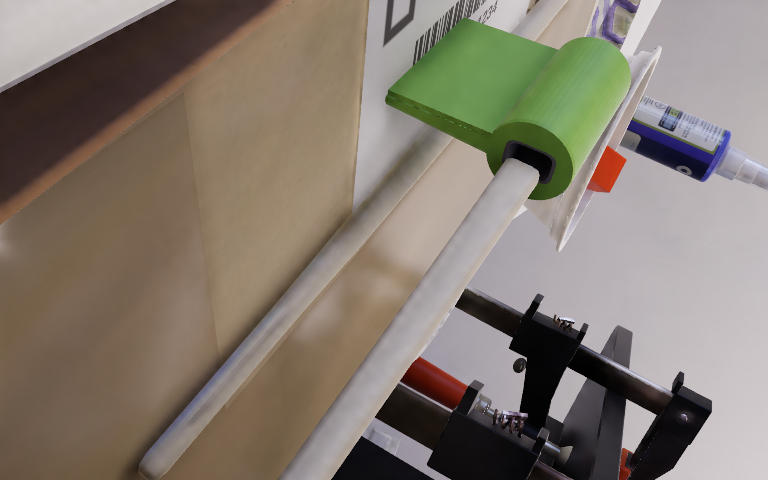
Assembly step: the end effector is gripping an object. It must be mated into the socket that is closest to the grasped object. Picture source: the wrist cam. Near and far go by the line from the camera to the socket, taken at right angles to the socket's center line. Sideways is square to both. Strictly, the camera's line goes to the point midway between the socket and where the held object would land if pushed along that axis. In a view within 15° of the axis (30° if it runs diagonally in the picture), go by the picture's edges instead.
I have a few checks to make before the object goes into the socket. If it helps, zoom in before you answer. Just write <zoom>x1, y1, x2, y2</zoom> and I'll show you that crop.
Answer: <zoom>390, 110, 580, 300</zoom>
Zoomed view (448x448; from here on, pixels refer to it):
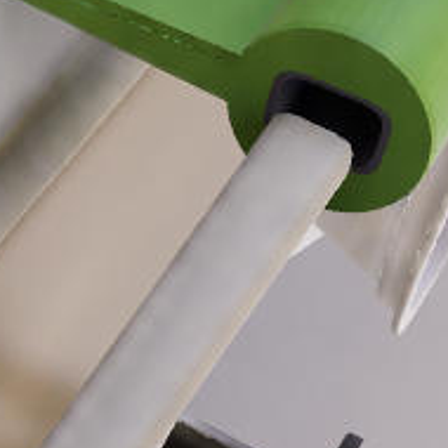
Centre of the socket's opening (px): (326, 123)
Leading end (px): (313, 140)
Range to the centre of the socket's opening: 11.5 cm
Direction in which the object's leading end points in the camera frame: [0.54, -0.70, 0.46]
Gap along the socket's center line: 1.9 mm
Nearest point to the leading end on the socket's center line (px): (314, 139)
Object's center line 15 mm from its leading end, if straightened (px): (212, 283)
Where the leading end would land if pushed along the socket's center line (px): (325, 124)

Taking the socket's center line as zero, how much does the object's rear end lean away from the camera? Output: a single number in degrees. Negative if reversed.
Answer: 12

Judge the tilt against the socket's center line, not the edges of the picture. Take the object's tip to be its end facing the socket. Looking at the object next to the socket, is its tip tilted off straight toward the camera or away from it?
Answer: Its tip is tilted off toward the camera.

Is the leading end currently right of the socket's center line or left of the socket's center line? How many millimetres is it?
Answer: 0.0 mm
